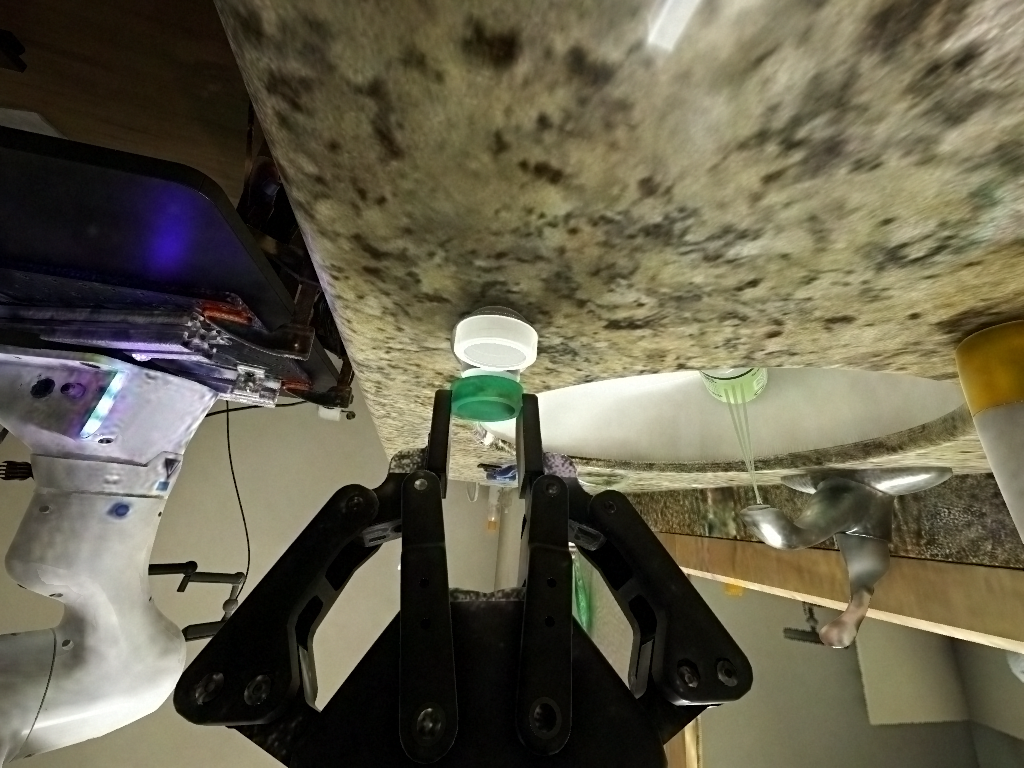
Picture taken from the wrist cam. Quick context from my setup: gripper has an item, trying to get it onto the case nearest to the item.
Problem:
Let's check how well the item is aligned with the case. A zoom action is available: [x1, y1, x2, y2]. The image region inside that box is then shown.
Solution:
[440, 310, 570, 440]
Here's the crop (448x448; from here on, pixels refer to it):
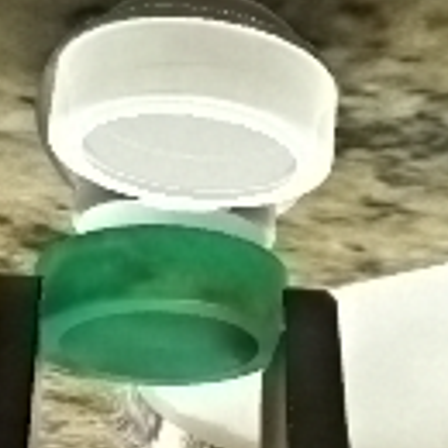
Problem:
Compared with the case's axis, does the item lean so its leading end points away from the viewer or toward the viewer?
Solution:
Away
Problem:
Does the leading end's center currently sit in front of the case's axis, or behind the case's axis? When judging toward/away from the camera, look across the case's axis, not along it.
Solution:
In front
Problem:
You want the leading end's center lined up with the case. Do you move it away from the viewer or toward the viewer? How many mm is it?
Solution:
12.4 mm away
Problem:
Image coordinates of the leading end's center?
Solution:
(161, 276)
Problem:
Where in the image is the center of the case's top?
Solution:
(172, 233)
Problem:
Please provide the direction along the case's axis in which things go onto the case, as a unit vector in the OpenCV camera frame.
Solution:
[0.08, -0.95, 0.31]
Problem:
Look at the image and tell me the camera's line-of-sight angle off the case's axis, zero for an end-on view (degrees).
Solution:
71
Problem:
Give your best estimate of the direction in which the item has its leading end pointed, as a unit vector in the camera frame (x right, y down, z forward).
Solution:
[0.00, -0.91, 0.40]
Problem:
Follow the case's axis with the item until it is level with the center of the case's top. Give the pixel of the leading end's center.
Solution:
(170, 200)
